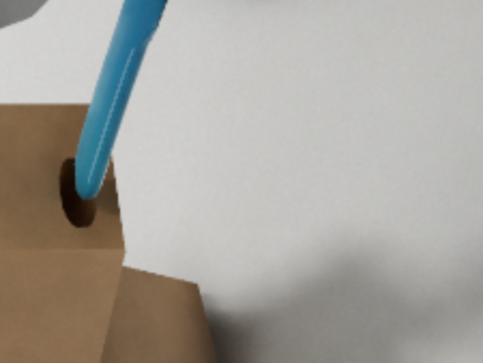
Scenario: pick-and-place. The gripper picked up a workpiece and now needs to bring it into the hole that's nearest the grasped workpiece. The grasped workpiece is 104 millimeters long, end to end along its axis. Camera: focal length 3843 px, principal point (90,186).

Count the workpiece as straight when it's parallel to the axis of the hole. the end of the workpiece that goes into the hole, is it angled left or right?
left
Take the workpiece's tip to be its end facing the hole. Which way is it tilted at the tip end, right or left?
left
